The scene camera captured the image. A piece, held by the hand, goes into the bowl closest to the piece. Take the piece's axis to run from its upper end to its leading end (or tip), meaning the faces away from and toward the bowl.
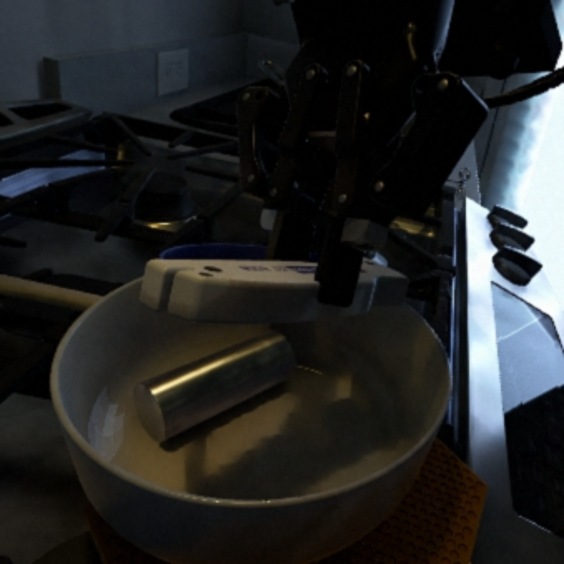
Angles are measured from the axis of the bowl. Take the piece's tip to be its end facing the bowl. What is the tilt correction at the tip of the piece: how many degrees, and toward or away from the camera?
16° away from the camera

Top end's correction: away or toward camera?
toward

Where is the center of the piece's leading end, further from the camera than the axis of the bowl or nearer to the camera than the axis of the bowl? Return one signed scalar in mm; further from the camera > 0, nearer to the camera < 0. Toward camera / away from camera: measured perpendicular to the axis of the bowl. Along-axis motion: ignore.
8

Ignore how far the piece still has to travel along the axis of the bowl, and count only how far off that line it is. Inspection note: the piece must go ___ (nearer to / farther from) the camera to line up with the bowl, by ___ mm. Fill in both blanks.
Nearer to, 8 mm

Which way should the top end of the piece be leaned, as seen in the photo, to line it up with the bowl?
Left

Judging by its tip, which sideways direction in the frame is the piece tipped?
Left
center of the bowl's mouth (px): (273,346)
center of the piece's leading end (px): (285,297)
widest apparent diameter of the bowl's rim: 388 px
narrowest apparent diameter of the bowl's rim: 237 px
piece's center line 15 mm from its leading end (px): (292,267)
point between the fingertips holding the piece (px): (303,298)
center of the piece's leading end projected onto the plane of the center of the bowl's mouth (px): (280,336)
